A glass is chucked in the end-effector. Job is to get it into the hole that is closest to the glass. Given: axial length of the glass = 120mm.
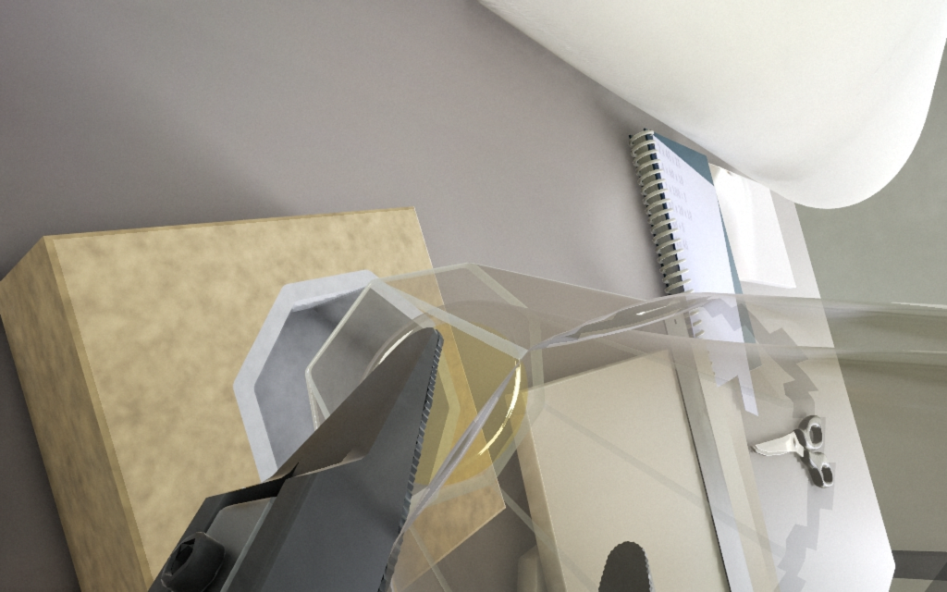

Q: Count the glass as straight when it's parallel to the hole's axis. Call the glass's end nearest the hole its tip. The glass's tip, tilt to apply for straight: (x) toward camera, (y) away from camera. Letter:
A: x
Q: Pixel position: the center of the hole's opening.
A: (365, 398)
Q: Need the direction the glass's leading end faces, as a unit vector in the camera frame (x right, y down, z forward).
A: [-0.43, -0.19, 0.88]
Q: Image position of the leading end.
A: (433, 387)
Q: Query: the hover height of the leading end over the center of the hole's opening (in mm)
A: 31.5 mm
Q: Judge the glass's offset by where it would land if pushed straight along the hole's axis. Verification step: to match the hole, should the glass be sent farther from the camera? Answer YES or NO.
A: YES
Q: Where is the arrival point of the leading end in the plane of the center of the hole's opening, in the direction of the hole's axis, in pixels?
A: (354, 402)
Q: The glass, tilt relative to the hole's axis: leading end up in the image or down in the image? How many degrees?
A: Up, 23°
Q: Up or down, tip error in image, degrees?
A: Up 23°
